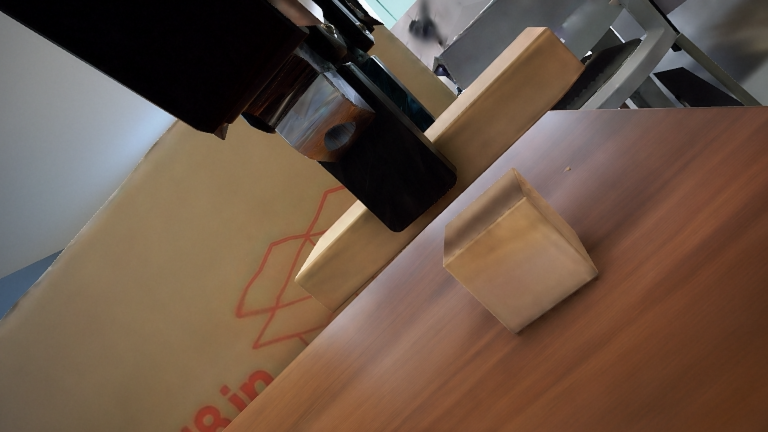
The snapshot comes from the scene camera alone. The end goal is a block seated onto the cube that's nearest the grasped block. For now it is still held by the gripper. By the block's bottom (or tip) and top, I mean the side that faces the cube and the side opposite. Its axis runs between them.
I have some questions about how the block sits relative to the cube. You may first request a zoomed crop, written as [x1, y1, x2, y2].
[270, 0, 640, 370]
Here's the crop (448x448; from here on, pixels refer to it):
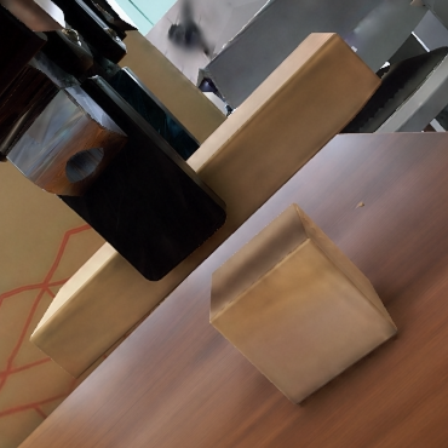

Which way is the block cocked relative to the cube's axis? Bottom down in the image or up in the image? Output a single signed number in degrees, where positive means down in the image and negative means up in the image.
-1

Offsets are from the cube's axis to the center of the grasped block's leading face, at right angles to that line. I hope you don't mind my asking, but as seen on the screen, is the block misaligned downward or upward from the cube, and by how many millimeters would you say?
Downward, 2 mm

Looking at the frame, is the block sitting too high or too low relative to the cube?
Too low

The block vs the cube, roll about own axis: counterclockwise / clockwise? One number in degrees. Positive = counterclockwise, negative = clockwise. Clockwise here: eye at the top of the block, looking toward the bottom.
1

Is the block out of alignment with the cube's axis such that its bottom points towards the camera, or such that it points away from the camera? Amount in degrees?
0°

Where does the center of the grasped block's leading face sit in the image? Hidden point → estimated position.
[214, 232]

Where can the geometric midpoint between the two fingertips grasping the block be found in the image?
[197, 223]

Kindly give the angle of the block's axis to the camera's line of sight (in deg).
77°

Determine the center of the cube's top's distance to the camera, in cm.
14.2 cm

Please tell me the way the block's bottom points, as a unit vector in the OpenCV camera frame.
[0.73, 0.67, 0.16]

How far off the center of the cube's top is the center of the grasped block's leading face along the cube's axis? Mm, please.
11 mm

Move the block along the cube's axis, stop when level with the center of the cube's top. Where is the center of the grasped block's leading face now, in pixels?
[248, 265]
